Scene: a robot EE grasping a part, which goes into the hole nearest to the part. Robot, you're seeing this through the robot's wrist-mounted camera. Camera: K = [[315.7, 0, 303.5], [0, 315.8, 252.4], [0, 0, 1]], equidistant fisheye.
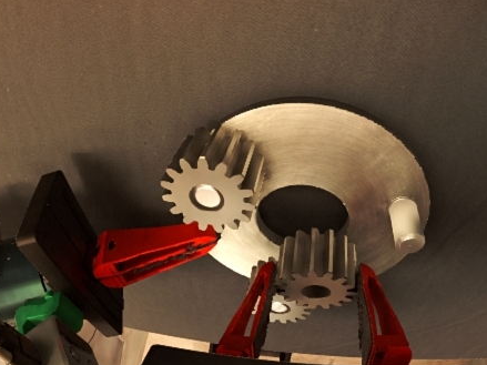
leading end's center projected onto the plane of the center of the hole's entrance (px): [318, 239]
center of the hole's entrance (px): [302, 221]
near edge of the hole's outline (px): [303, 185]
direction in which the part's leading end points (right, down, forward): [0.07, -0.82, 0.56]
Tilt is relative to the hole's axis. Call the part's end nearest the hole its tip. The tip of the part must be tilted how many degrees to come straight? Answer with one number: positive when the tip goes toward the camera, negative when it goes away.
-4°
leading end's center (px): [318, 251]
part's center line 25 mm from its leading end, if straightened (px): [316, 289]
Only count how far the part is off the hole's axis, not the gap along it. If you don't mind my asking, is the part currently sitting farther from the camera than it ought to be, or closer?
farther
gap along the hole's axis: 8.6 mm
